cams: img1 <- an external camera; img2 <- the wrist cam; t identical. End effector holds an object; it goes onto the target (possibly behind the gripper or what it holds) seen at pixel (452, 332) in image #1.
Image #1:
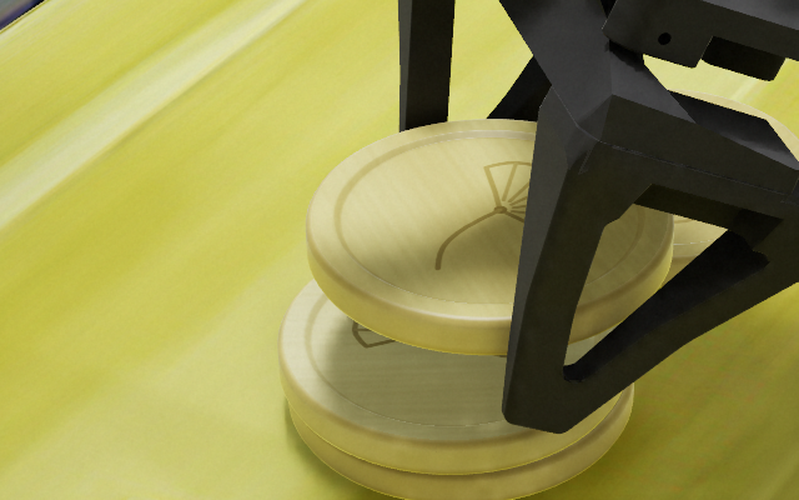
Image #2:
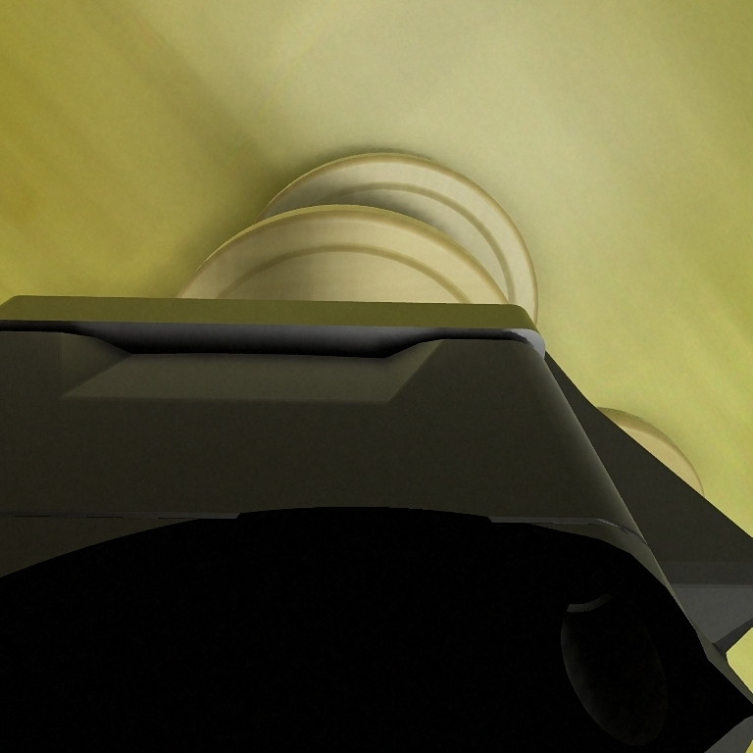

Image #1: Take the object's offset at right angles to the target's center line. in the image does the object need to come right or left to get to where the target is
left
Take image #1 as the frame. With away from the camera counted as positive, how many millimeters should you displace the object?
6.4 mm
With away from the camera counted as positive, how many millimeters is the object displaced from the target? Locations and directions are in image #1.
-6.4 mm
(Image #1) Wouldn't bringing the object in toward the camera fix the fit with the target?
No
